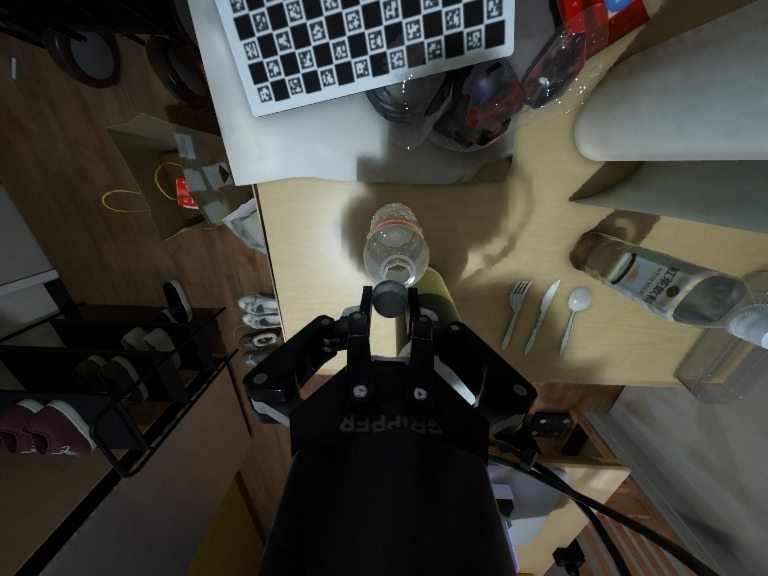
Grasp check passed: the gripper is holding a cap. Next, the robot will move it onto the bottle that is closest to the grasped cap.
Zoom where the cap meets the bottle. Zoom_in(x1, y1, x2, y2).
zoom_in(360, 220, 460, 320)
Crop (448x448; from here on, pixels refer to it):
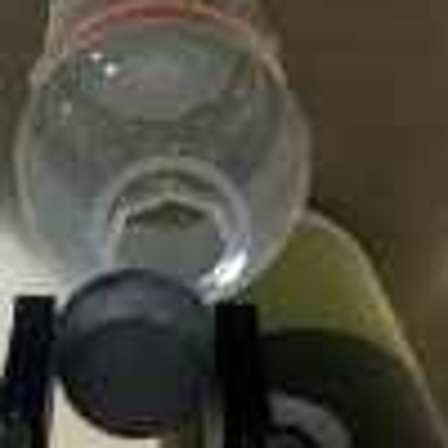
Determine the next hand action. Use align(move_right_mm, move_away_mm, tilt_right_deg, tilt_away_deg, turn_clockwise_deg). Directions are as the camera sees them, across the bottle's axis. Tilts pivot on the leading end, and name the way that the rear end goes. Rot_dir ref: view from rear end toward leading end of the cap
align(6.7, -10.0, 1, -4, 0)
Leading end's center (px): (136, 343)
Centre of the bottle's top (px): (171, 254)
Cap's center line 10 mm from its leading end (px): (135, 375)
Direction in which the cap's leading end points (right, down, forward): [0.03, -0.51, 0.86]
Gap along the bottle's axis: 15.4 mm
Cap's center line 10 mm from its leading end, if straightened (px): (136, 371)
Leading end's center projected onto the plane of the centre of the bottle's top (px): (136, 304)
